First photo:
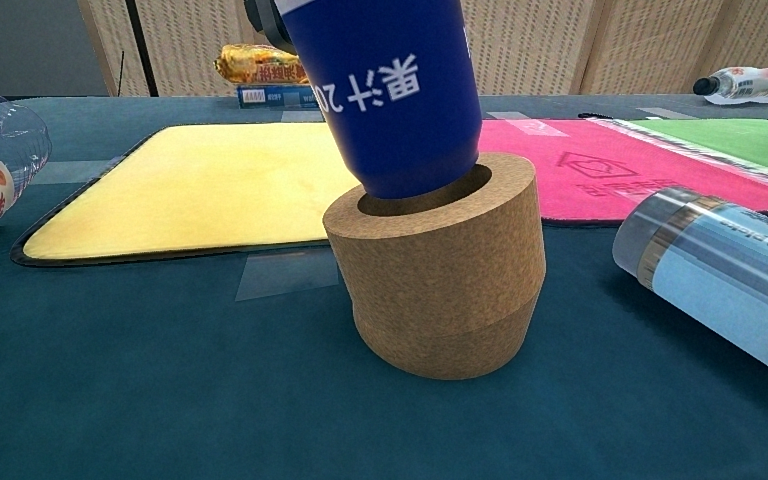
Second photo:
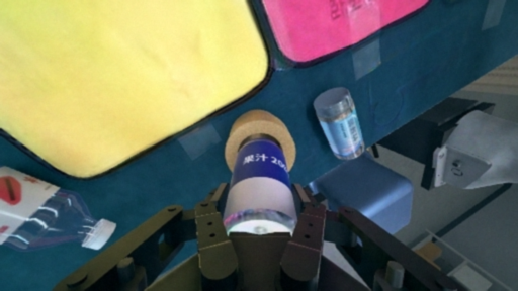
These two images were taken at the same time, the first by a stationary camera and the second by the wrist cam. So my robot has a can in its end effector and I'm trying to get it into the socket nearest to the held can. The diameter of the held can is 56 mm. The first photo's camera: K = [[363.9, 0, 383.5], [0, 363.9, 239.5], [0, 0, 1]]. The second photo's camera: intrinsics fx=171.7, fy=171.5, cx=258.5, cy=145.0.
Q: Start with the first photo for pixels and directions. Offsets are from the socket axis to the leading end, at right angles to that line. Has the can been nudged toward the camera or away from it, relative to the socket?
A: Away from it

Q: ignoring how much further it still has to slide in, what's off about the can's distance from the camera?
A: it's too far

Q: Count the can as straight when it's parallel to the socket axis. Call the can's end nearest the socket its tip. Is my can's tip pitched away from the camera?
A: Yes.

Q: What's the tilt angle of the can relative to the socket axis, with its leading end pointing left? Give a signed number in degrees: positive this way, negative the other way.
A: -3
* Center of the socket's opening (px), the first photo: (422, 186)
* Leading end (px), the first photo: (418, 166)
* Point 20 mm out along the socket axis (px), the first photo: (410, 139)
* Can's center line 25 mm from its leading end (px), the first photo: (400, 107)
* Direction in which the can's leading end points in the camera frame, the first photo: [0.32, 0.78, 0.54]
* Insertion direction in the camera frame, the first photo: [0.27, 0.87, 0.40]
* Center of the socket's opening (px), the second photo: (260, 155)
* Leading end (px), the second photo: (260, 156)
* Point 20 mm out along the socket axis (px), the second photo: (260, 163)
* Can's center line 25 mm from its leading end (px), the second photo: (260, 170)
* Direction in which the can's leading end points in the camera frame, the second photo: [0.01, -0.53, 0.85]
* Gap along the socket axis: 8.0 mm
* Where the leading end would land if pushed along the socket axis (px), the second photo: (260, 153)
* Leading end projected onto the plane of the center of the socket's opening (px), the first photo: (423, 184)
